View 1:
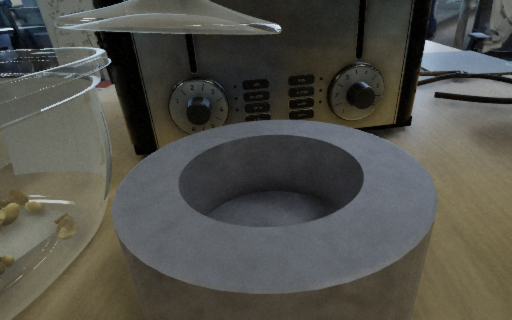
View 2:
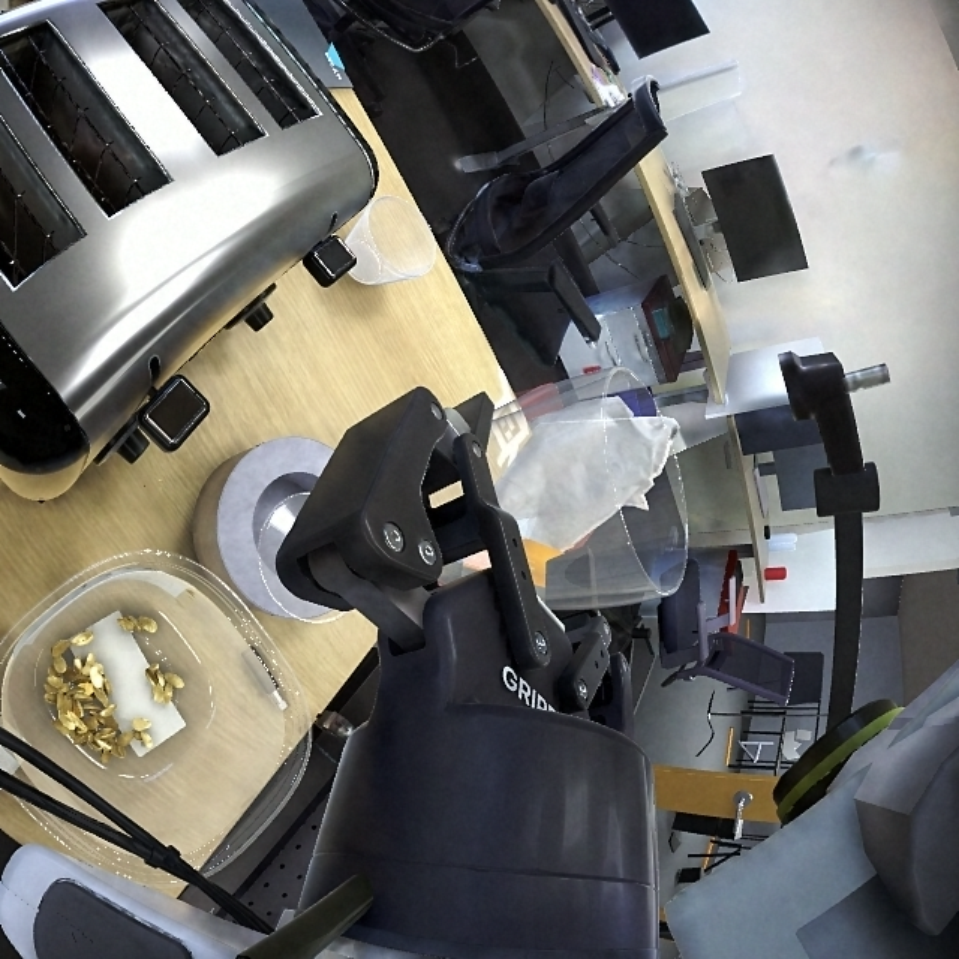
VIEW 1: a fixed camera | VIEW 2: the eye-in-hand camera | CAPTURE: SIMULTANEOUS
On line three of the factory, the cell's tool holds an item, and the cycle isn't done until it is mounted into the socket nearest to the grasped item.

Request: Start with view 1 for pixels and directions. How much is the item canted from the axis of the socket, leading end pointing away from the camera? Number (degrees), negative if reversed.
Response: -3
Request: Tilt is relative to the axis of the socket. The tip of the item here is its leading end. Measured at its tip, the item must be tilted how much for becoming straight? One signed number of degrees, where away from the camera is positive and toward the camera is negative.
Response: +3°
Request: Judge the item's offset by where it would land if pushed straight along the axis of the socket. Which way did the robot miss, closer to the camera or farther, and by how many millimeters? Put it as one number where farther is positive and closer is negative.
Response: +8 mm
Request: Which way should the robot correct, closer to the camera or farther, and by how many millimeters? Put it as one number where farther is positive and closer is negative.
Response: -8 mm
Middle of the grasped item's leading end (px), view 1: (176, 30)
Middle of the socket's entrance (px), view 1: (269, 169)
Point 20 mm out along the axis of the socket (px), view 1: (267, 128)
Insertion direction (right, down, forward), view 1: [0.06, 0.89, 0.45]
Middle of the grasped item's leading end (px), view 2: (316, 557)
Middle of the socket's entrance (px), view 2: (302, 527)
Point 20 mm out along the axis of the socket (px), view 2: (316, 526)
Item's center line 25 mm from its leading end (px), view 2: (339, 552)
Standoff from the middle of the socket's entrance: 60 mm
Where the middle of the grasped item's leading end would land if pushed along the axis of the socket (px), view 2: (272, 556)
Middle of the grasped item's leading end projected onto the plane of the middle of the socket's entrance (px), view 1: (199, 169)
